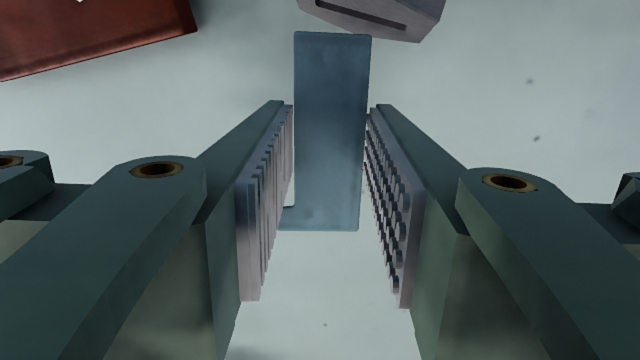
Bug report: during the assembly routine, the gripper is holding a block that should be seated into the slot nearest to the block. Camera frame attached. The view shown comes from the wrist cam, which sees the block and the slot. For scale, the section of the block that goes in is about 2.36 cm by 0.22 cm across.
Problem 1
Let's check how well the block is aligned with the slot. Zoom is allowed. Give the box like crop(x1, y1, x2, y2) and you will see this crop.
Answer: crop(170, 0, 480, 310)
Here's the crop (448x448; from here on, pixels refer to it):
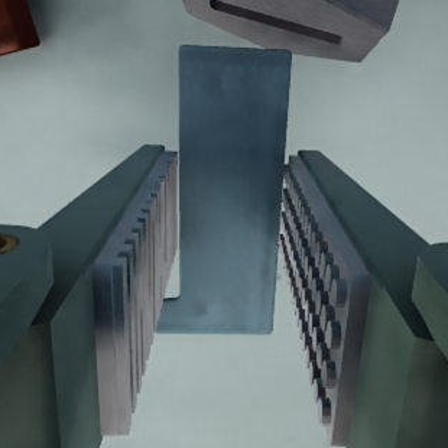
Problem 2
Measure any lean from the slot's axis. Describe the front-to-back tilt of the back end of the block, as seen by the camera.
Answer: Leaning away from the camera
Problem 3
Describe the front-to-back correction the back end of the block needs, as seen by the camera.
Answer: Leaning toward the camera
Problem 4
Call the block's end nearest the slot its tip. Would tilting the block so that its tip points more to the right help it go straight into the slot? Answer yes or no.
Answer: yes
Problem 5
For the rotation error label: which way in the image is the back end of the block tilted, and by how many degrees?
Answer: Right, 12°
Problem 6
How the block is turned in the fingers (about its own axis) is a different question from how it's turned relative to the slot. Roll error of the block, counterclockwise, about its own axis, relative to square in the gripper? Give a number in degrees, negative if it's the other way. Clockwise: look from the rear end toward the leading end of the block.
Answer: -5
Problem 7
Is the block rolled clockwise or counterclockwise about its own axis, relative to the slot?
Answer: Clockwise
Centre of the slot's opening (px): (275, 22)
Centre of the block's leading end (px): (236, 46)
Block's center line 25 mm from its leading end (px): (226, 169)
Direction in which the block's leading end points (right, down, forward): [0.07, -0.93, -0.36]
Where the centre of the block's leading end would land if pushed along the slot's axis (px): (245, 12)
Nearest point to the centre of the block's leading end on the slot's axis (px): (266, 55)
